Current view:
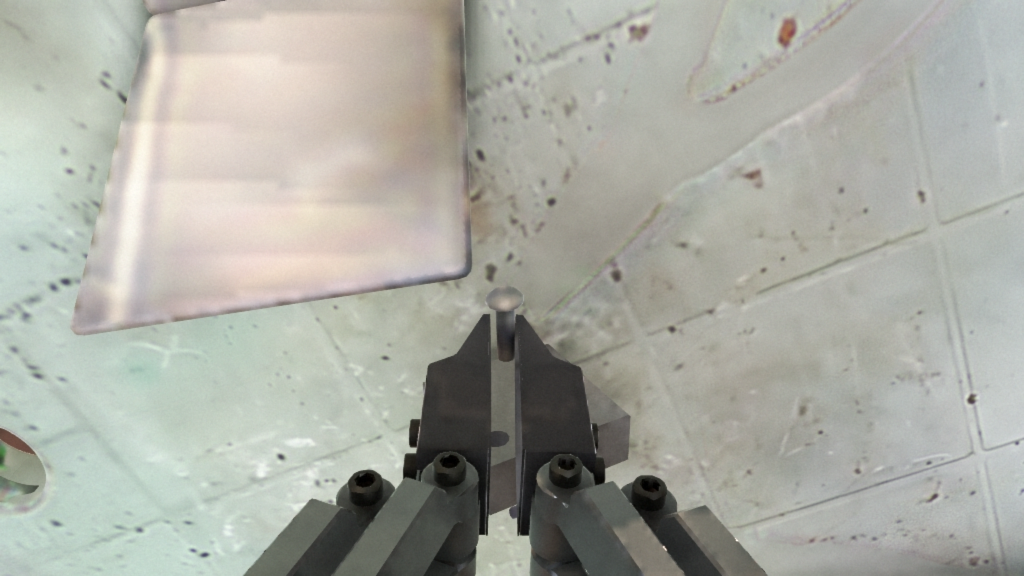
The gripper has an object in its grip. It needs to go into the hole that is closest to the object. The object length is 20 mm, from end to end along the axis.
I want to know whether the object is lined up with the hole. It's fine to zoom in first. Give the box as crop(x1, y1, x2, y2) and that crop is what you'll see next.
crop(410, 230, 710, 530)
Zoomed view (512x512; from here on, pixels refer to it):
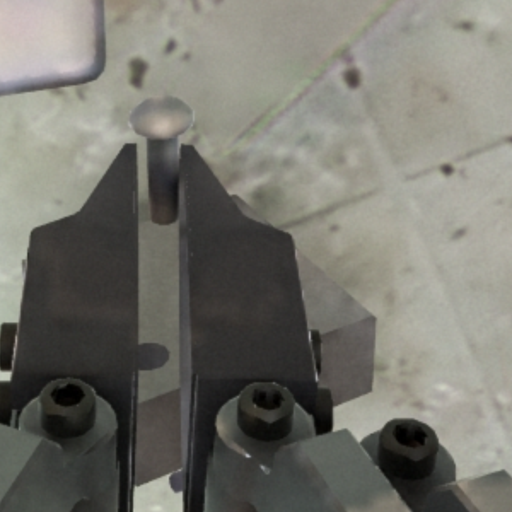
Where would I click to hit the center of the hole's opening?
x=147, y=356
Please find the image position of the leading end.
x=164, y=215
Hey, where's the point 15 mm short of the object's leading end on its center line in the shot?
x=162, y=135
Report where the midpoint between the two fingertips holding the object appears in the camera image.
x=157, y=151
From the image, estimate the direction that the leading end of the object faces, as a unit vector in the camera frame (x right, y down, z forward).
[0.02, 0.81, 0.58]
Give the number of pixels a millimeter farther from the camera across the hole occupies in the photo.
4.0
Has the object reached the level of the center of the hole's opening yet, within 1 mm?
No
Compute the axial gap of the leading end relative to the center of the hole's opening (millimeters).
27.4
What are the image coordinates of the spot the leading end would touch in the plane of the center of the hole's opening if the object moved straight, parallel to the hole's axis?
x=170, y=361
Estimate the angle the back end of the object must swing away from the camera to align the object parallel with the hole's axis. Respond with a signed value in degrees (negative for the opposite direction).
9
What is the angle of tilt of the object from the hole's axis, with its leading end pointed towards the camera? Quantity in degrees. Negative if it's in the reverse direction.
-9
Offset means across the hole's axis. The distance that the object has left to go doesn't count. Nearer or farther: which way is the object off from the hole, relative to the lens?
Nearer
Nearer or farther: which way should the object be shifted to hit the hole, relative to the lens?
Farther
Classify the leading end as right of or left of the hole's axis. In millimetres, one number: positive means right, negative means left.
3.6
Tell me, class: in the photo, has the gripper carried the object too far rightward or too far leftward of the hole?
It has carried it too far rightward.
